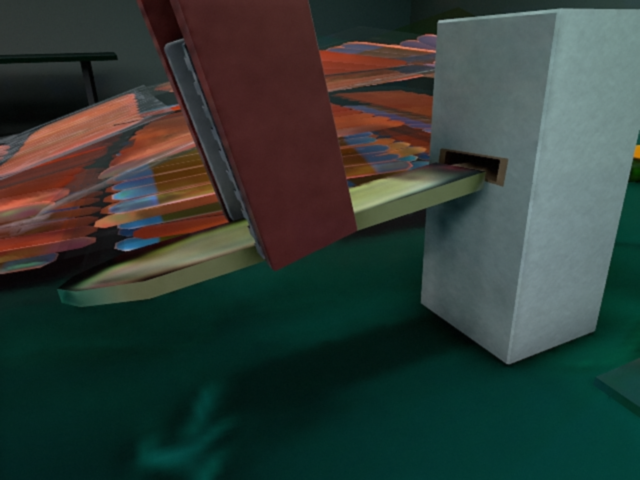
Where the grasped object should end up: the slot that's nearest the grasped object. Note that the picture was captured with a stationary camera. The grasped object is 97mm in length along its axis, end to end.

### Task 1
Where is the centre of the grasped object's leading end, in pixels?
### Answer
(460, 172)
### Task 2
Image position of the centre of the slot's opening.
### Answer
(469, 163)
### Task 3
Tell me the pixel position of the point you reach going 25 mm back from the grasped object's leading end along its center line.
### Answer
(378, 197)
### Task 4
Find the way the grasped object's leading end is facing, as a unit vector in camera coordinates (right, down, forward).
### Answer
[0.89, -0.29, 0.35]
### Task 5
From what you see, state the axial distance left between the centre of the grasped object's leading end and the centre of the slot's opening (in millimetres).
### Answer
1.5
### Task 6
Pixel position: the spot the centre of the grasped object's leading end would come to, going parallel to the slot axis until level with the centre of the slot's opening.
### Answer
(464, 172)
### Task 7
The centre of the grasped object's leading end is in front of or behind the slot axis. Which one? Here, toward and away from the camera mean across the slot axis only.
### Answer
Behind
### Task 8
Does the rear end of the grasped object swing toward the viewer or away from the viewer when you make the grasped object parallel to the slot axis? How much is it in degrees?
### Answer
2° toward
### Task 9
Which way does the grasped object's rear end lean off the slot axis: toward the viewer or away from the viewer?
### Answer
Away
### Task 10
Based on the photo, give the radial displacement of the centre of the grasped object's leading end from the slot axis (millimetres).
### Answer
3.1
